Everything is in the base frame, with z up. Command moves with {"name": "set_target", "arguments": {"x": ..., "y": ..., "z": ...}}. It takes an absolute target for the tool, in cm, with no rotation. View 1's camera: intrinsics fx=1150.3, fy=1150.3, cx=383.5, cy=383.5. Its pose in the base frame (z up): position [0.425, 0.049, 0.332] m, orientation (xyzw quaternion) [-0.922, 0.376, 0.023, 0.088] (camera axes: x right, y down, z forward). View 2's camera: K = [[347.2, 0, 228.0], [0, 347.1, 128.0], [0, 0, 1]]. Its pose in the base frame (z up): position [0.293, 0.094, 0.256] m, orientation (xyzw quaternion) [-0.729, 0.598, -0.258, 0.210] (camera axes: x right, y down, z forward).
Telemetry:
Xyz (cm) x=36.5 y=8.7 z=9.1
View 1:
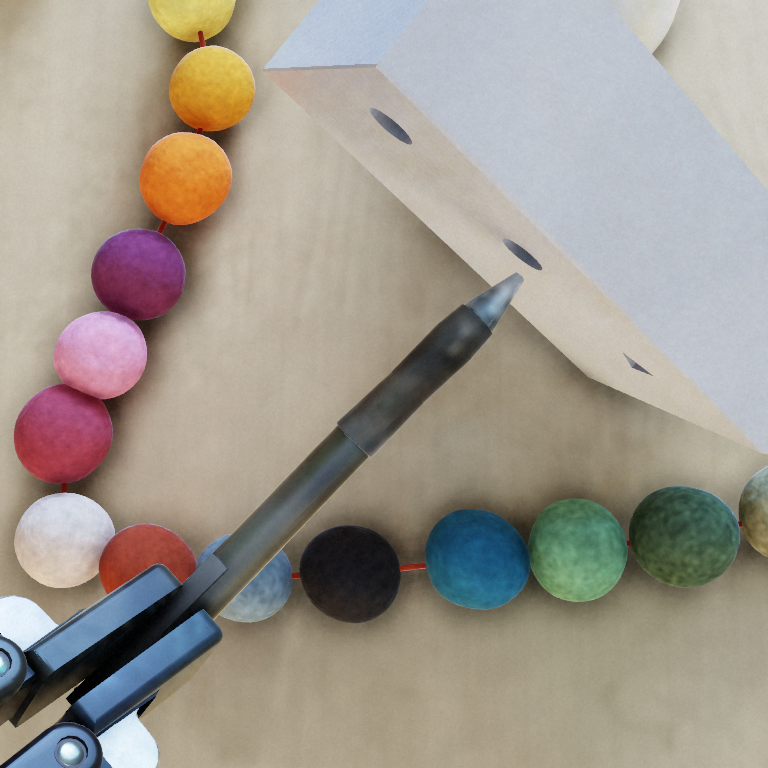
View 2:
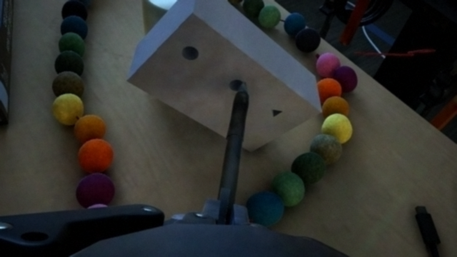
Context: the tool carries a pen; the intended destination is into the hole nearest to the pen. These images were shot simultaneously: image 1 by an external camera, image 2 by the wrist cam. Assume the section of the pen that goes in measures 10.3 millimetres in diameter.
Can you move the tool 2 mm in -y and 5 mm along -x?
{"name": "set_target", "arguments": {"x": 36.0, "y": 8.5, "z": 9.1}}
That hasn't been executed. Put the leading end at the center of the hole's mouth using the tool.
{"name": "set_target", "arguments": {"x": 37.0, "y": 9.2, "z": 8.2}}
